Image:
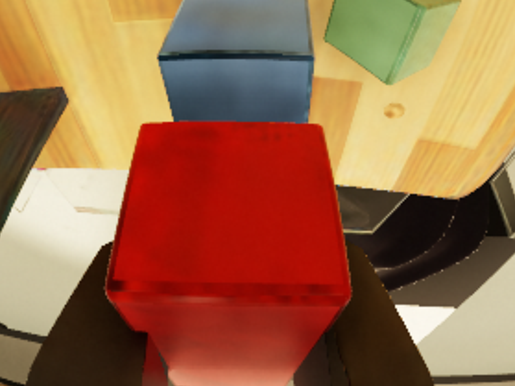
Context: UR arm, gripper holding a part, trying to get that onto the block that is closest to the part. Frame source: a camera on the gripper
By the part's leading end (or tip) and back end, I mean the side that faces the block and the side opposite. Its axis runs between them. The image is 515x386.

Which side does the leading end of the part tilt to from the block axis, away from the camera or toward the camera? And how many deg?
Away, 4.2°
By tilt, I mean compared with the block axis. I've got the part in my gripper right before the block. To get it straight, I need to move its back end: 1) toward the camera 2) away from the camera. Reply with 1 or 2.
2
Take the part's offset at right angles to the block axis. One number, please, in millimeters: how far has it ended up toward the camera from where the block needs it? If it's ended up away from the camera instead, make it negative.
-2.6 mm
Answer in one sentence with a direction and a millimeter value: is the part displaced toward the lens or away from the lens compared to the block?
It is displaced 2.6 mm away from the lens.
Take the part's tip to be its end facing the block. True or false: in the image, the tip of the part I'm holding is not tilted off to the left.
False
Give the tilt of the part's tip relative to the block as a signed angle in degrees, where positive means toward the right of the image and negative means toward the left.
-4.9°
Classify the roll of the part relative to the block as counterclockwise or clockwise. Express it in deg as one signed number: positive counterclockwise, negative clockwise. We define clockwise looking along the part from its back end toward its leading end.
-3.4
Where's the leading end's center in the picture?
[232, 228]
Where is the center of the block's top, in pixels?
[241, 161]
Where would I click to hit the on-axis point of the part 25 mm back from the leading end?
[229, 340]
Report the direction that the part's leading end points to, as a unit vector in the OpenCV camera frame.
[0.04, -0.86, 0.51]
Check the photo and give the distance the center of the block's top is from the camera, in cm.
9.0 cm
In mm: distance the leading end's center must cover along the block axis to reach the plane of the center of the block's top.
16.7 mm
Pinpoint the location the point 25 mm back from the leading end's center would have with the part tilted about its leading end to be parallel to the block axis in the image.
[217, 342]
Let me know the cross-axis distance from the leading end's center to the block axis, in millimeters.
2.6 mm
